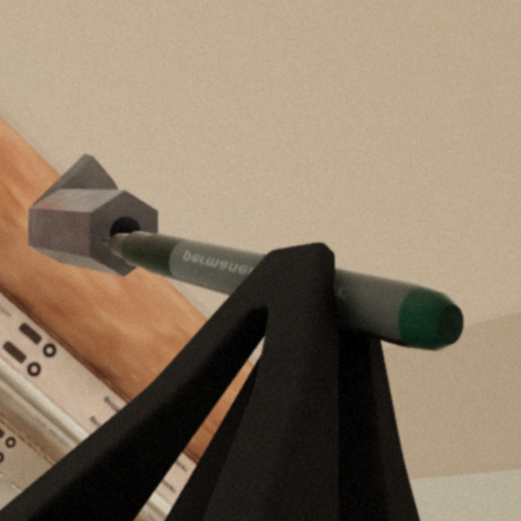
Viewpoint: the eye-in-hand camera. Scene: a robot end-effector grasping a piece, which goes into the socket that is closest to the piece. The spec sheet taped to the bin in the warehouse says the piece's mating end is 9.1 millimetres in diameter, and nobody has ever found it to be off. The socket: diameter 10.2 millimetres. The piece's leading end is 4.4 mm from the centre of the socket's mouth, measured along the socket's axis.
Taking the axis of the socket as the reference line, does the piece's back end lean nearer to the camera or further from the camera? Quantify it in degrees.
Nearer, 1°
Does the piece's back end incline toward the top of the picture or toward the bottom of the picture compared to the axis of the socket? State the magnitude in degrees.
Down, 2°
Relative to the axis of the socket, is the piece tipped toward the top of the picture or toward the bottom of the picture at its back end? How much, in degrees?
Down, 2°
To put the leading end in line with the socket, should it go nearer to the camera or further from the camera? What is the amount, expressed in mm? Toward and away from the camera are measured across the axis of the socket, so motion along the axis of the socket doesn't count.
Further, 9.6 mm
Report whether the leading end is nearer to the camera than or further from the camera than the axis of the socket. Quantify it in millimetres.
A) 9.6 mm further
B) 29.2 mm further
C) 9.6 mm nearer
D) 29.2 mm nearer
C
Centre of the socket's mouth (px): (125, 233)
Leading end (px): (101, 239)
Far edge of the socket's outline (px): (140, 235)
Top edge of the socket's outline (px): (128, 216)
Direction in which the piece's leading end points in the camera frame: [-0.59, 0.01, 0.81]
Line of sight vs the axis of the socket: 27°
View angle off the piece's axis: 24°
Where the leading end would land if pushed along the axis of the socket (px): (95, 238)
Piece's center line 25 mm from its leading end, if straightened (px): (142, 245)
